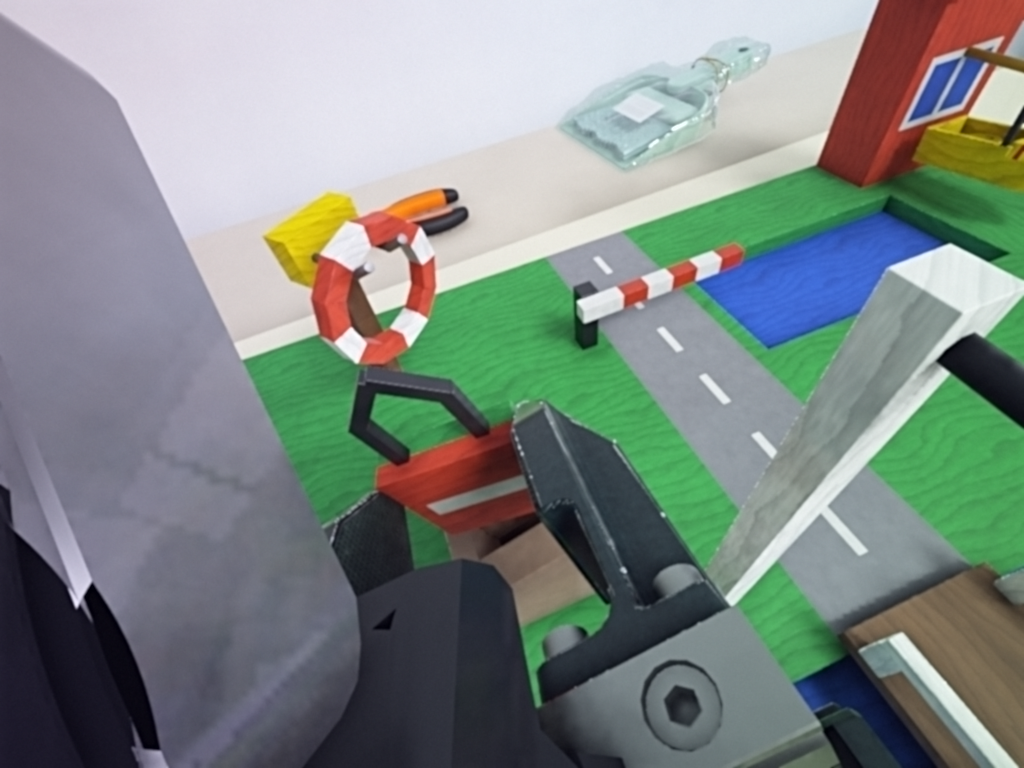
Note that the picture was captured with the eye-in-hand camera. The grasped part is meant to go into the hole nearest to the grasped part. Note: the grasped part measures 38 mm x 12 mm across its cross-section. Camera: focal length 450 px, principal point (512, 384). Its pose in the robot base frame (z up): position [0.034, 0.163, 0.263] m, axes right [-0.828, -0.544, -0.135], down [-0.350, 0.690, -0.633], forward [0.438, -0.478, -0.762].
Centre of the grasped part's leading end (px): (506, 500)
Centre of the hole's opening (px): (522, 511)
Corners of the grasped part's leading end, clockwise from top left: (451, 499), (560, 465), (568, 501), (452, 536)
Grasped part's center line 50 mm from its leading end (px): (413, 419)
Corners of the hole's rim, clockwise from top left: (467, 523), (564, 463), (582, 497), (479, 560)
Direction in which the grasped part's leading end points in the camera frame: [0.40, 0.55, 0.73]
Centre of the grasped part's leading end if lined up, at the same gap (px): (504, 500)
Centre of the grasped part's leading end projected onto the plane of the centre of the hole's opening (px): (524, 511)
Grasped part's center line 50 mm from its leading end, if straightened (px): (401, 435)
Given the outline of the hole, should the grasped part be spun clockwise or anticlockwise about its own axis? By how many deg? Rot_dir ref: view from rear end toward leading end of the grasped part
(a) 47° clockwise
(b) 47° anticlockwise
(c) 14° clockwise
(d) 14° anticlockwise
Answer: d
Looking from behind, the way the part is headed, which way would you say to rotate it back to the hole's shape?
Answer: Counterclockwise.
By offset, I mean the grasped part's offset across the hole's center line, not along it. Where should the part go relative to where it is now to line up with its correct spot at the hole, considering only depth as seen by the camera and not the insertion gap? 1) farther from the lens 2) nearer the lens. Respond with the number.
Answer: 1
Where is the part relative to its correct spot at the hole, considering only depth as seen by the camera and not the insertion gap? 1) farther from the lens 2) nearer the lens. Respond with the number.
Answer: 2
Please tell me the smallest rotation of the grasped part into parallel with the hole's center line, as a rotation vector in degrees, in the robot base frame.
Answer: [-5, 1, 1]
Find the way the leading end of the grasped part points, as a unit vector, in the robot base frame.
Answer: [-0.21, -0.19, -0.96]
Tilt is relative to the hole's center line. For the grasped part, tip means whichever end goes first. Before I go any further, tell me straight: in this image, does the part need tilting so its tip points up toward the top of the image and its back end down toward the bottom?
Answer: Yes
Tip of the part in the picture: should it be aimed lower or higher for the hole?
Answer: higher
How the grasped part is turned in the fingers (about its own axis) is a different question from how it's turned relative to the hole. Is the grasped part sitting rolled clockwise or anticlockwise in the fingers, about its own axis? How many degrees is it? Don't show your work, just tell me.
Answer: Clockwise, 12°
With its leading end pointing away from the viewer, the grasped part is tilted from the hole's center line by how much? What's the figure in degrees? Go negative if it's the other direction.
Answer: 0
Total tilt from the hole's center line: 5°
